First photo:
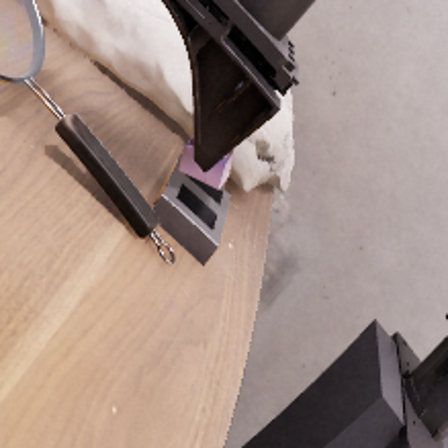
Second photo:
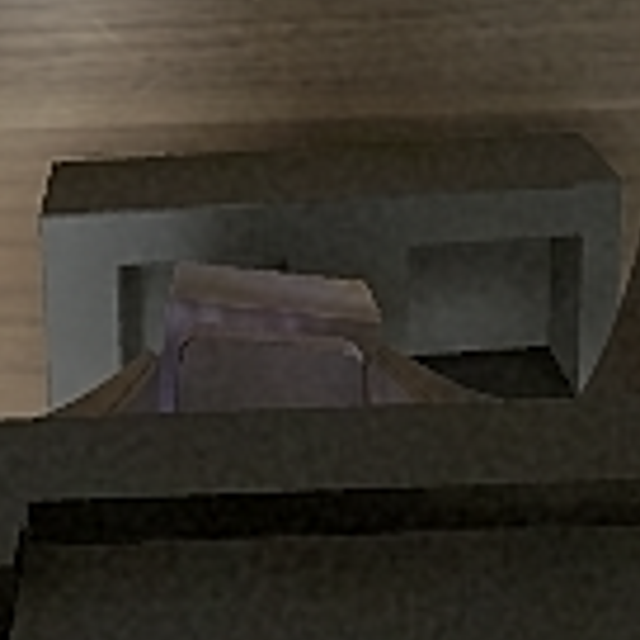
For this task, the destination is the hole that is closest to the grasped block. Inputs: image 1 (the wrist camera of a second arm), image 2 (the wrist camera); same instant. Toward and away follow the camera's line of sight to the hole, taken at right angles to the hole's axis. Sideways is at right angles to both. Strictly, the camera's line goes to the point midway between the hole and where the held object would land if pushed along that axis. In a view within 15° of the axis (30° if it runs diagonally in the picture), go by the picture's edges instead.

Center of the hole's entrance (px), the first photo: (197, 206)
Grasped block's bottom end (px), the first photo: (204, 173)
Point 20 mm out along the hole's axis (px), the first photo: (212, 184)
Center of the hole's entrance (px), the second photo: (210, 343)
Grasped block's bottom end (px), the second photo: (262, 377)
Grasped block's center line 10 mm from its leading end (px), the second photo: (264, 404)
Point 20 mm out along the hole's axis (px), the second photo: (215, 432)
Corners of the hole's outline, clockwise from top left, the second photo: (116, 264), (298, 252), (301, 420), (122, 434)
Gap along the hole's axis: 20 mm
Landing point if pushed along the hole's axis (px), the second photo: (251, 296)
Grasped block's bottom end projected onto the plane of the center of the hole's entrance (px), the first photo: (189, 194)
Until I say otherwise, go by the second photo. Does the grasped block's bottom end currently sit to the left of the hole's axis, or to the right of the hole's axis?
Right
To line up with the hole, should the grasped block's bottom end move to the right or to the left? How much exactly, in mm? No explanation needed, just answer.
9 mm left
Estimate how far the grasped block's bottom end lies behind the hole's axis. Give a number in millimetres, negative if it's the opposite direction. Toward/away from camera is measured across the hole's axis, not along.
-8
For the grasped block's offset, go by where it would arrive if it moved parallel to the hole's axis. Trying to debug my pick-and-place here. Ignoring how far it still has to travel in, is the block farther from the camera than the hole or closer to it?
Closer
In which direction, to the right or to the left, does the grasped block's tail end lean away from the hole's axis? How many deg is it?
2.7° left
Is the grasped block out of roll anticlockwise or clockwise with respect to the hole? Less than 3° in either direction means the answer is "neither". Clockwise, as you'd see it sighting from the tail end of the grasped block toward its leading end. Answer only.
Clockwise
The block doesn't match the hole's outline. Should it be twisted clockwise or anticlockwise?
anticlockwise
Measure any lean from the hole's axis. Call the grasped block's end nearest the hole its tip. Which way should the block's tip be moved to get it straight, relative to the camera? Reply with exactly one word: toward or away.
toward
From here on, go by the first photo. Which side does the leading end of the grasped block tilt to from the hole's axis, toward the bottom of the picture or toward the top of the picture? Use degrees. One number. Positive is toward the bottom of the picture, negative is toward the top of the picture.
18.7
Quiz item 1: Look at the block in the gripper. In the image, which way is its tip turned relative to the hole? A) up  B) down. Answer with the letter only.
B
